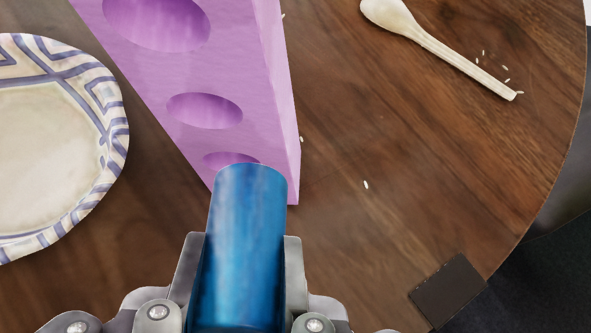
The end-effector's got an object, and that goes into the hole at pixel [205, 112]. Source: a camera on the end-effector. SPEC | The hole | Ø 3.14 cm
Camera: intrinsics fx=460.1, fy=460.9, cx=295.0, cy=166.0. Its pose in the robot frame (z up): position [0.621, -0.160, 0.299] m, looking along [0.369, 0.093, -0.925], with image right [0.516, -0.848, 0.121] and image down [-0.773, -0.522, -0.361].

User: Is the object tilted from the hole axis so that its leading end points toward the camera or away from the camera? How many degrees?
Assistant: away, 14 deg
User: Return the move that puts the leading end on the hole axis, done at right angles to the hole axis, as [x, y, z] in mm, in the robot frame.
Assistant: [-10.2, 19.1, 0.7]
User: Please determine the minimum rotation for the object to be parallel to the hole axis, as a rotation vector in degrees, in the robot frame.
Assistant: [6, -12, 1]
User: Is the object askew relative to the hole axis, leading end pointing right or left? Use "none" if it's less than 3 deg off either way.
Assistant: none
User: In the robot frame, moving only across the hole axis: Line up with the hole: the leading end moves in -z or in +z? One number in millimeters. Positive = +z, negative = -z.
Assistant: 0.7
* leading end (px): [251, 182]
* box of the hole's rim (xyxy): [166, 92, 243, 128]
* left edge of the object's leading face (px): [214, 177]
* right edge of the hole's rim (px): [243, 117]
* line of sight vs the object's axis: 57 deg
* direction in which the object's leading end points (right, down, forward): [0.04, -0.81, 0.58]
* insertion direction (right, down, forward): [0.05, -0.93, 0.37]
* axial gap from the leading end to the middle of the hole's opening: 28.5 mm
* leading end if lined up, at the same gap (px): [195, 177]
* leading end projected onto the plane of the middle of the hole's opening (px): [257, 118]
